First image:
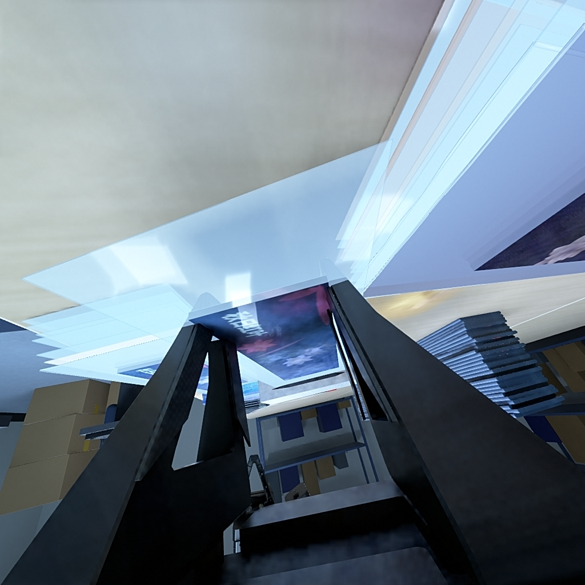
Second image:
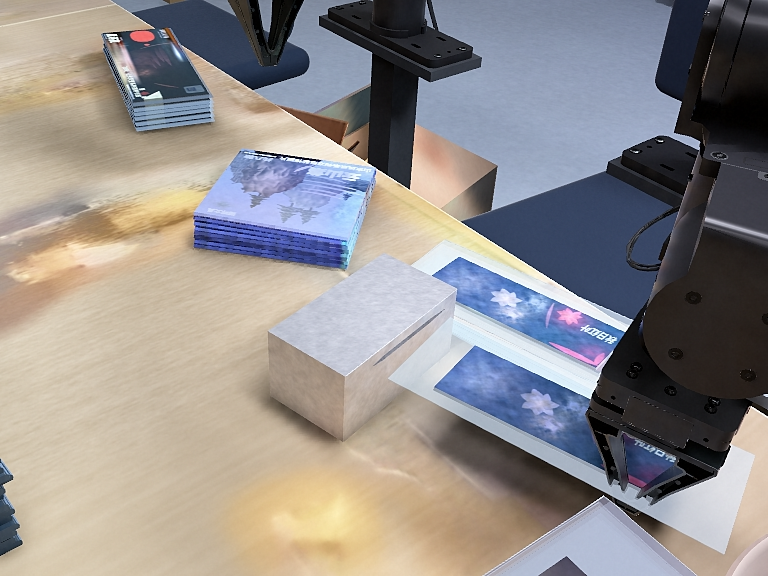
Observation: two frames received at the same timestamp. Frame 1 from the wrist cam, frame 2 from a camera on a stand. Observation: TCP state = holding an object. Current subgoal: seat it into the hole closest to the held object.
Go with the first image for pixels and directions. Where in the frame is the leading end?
(311, 378)
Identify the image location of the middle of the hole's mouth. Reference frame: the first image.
(308, 380)
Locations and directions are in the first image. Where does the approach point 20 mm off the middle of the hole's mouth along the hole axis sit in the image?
(308, 378)
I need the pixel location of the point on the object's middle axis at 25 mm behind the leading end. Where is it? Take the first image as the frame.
(308, 373)
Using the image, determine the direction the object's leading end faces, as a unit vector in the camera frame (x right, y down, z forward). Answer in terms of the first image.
[0.19, 0.49, 0.85]
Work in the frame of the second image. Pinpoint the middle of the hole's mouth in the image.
(410, 336)
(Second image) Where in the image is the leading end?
(419, 346)
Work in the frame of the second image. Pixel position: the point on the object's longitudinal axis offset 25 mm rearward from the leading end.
(454, 362)
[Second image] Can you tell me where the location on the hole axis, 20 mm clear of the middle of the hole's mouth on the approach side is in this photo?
(436, 349)
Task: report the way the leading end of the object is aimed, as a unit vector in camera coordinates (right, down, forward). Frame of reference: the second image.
[-0.83, -0.39, 0.39]
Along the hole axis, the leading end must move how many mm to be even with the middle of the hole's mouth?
9.8 mm
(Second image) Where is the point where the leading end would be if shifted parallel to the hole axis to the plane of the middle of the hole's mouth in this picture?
(407, 339)
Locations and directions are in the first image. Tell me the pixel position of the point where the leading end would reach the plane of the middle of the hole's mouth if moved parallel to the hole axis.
(311, 379)
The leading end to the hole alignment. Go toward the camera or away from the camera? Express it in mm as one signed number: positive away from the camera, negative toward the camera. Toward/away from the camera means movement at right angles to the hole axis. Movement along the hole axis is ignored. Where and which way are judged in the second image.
2.0
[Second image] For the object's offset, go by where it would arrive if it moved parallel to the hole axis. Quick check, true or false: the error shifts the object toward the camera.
True
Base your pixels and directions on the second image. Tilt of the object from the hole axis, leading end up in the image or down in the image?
down
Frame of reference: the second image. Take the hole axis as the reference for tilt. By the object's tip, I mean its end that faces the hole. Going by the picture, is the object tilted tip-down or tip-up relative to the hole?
tip-down
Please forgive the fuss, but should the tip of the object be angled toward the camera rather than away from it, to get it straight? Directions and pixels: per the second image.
No
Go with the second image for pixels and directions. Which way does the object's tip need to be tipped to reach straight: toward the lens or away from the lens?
Away from the lens, by 5°.
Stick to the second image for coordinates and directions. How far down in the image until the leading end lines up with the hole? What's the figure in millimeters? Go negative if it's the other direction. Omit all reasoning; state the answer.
-2.8
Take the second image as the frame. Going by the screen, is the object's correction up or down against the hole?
The correction is up on the screen.
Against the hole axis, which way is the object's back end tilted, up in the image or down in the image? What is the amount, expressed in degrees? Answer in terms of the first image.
1° up
